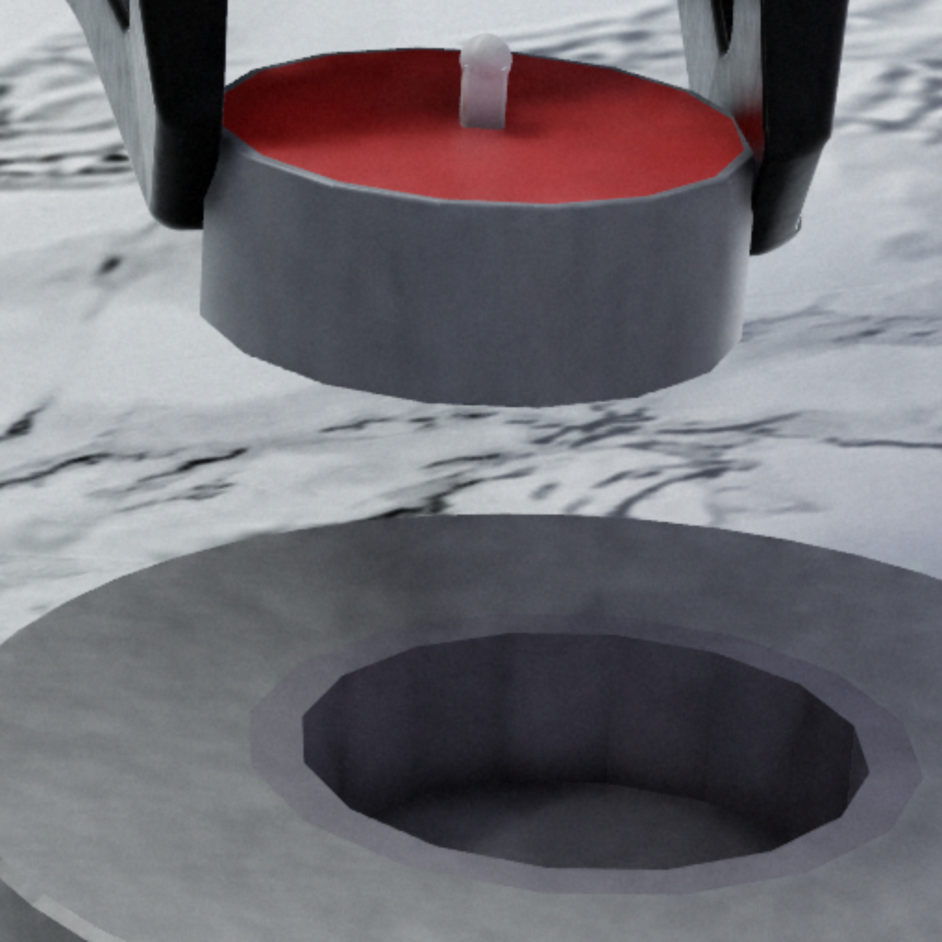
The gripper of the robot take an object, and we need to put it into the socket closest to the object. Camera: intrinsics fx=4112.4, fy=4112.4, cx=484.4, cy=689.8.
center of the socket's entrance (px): (583, 744)
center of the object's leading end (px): (468, 313)
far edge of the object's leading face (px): (477, 229)
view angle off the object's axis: 71°
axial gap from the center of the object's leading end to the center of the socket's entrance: 25.9 mm
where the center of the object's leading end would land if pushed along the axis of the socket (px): (453, 649)
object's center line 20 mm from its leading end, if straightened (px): (481, 37)

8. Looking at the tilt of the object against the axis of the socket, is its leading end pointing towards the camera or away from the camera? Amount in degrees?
0°

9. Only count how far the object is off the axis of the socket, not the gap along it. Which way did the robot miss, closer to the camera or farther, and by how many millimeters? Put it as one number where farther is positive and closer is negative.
+15.6 mm

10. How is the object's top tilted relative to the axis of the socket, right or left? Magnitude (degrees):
right, 1°

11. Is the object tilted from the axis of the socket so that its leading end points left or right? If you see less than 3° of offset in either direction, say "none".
none
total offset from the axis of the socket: 18.3 mm
